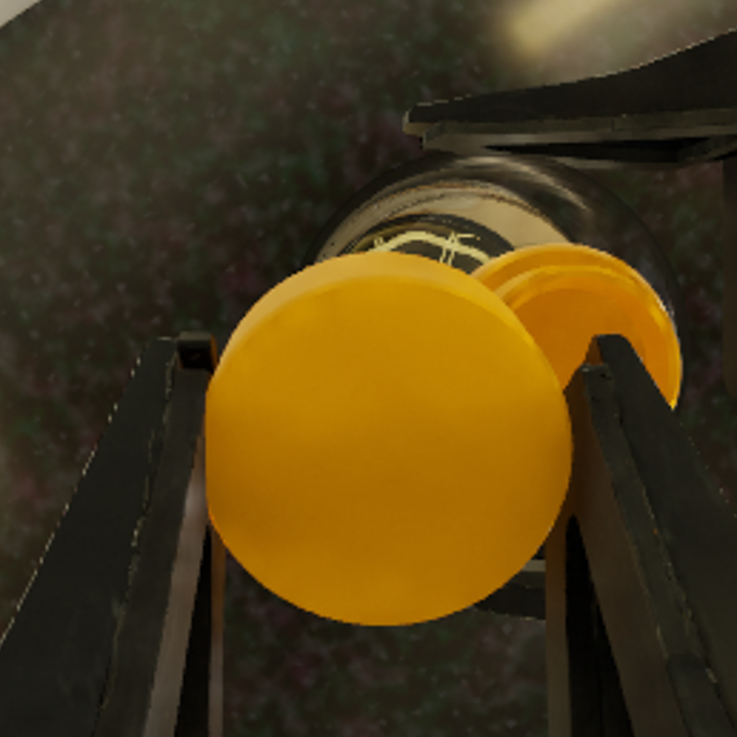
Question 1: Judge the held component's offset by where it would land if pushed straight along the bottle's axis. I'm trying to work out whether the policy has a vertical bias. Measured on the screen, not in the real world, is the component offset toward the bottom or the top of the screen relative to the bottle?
Bottom

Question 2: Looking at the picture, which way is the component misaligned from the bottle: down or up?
Down

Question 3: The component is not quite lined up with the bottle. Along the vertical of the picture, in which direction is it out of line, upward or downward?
Downward

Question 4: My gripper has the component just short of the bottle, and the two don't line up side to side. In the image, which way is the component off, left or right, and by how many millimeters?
Left, 24 mm

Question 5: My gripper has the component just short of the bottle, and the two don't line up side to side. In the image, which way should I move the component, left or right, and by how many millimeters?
Right, 24 mm

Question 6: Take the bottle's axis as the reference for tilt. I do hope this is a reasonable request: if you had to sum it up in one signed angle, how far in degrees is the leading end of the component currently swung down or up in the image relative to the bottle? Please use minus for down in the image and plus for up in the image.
+10.6°

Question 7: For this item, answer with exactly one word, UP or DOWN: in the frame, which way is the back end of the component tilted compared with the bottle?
DOWN

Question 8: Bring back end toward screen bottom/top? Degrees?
Toward screen top, 10.6°
